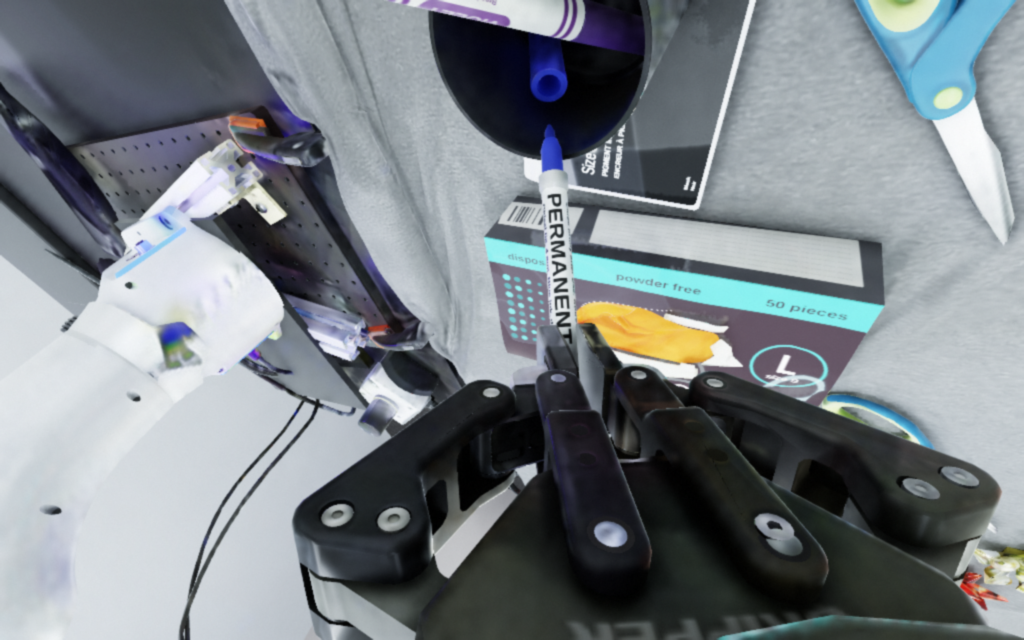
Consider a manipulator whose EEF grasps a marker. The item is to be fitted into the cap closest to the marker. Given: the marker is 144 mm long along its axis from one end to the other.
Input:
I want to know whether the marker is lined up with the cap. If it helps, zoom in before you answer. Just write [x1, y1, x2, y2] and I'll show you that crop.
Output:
[480, 30, 660, 210]
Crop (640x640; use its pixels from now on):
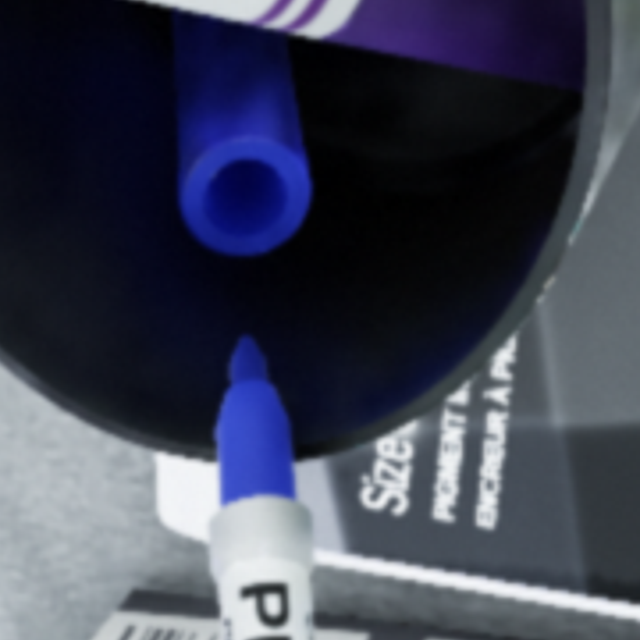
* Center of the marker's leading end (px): [246, 339]
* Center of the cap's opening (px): [245, 198]
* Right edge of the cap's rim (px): [284, 192]
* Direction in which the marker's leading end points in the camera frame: [-0.05, -0.97, 0.22]
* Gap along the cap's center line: 26.2 mm
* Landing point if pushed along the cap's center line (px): [232, 200]
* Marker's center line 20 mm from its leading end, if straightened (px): [257, 459]
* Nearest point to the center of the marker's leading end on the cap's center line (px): [259, 337]
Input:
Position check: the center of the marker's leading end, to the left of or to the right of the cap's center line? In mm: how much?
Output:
1.5 mm left
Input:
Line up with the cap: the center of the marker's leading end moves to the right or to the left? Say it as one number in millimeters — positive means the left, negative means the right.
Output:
-1.5
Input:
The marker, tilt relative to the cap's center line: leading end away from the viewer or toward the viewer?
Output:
Toward
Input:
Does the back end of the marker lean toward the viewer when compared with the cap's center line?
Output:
No
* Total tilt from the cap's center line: 19 degrees
